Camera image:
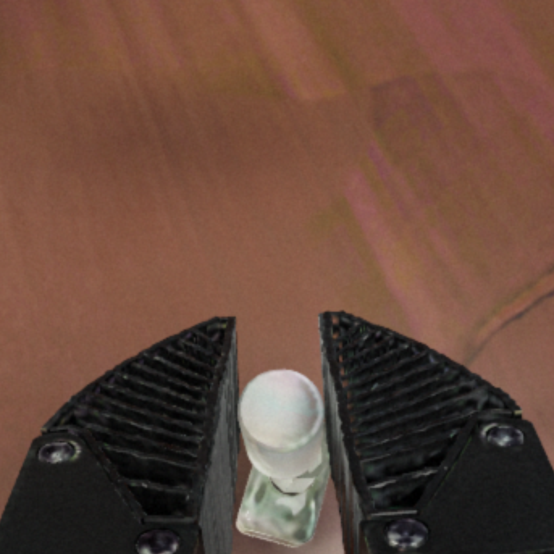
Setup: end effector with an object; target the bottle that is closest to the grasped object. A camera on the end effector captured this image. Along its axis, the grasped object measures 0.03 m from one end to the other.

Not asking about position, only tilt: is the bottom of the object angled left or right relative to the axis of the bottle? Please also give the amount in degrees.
right, 6°
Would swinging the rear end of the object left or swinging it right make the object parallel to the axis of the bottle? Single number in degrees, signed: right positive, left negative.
6
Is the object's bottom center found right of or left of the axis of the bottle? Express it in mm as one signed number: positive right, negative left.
-6.0
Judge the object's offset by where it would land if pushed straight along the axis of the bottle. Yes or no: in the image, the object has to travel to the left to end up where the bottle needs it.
No
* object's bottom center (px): (283, 443)
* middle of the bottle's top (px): (303, 454)
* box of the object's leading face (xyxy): [245, 407, 320, 479]
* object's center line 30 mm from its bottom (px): (280, 408)
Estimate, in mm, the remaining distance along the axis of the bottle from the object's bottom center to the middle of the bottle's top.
Hard to tell from nearly end-on: probably 0 to 19 mm. A look from the side would help.
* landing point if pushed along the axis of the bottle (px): (278, 454)
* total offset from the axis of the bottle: 6.0 mm
